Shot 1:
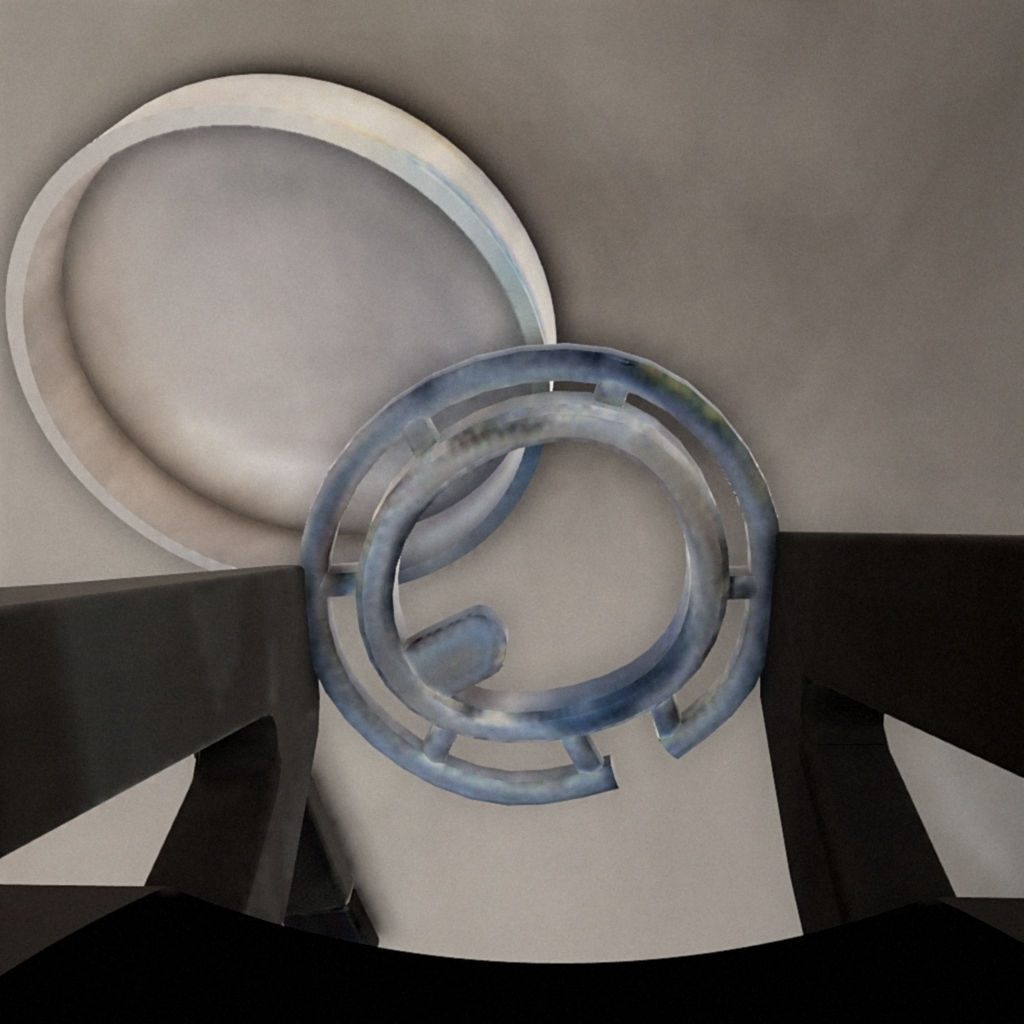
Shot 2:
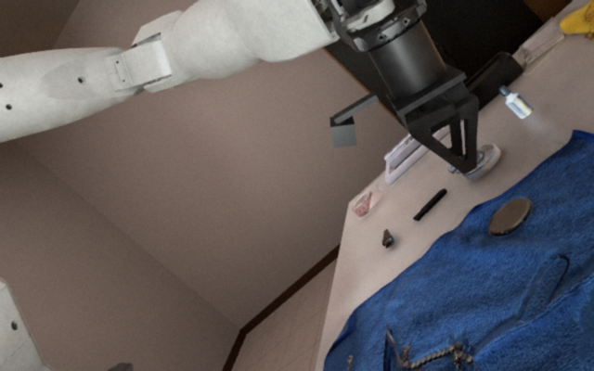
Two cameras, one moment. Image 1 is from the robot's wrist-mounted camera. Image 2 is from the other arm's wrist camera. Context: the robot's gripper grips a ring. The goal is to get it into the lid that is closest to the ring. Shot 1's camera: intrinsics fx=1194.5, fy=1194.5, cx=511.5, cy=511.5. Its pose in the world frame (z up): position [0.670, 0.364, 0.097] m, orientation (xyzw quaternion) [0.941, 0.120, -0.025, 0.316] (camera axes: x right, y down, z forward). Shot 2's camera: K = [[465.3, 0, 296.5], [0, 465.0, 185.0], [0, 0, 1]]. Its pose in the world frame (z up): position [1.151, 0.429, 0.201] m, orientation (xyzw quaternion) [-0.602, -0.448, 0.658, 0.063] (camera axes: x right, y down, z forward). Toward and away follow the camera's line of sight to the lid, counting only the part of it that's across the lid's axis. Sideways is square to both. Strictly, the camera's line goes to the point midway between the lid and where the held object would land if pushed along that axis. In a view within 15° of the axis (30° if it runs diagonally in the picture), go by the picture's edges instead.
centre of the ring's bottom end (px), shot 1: [546, 584]
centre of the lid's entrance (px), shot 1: [276, 382]
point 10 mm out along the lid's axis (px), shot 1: [240, 445]
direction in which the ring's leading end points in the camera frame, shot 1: [0.03, -0.38, 0.92]
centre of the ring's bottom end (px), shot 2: [466, 163]
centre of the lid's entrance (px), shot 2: [477, 159]
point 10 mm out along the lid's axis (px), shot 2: [470, 153]
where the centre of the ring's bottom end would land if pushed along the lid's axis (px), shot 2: [475, 171]
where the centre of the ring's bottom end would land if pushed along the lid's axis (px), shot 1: [561, 491]

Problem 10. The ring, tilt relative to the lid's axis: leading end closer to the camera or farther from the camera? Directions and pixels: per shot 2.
farther

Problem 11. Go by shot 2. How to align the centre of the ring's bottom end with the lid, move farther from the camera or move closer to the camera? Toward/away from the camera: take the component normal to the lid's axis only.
farther

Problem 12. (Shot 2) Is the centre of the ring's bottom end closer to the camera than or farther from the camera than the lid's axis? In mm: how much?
24.6 mm closer

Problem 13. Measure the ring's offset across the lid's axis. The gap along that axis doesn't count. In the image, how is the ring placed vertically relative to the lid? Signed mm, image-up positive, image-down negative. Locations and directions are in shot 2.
-10.3 mm

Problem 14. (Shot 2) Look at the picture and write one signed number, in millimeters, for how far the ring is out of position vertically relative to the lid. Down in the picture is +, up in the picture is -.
+10.3 mm

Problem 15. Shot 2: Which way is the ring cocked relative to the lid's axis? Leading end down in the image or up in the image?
down

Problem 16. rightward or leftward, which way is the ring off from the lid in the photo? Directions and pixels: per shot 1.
rightward

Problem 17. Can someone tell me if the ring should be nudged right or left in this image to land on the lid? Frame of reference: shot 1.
It should be nudged left.
